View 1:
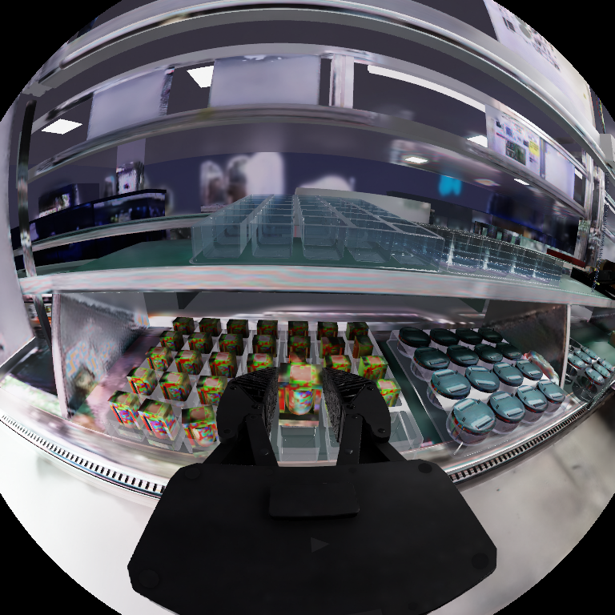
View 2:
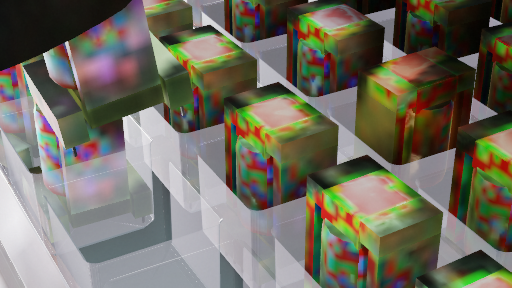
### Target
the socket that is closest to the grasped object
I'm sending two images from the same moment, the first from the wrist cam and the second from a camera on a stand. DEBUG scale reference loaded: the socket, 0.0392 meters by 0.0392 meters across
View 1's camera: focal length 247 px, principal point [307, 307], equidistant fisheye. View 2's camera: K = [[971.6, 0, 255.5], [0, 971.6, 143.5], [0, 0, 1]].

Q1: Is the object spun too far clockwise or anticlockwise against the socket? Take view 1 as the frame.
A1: clockwise
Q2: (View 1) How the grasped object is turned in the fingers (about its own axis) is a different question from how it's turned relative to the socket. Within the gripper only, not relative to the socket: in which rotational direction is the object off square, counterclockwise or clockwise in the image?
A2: Clockwise
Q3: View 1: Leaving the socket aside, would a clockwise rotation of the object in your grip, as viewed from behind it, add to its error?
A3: Yes
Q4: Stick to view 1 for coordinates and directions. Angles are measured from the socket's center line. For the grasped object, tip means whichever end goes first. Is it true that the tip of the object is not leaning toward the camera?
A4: Yes
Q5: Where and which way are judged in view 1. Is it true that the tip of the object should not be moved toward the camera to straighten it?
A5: No
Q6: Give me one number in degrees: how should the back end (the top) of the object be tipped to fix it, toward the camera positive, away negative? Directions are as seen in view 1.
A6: -8°
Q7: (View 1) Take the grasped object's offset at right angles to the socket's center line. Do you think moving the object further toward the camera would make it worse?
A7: Yes
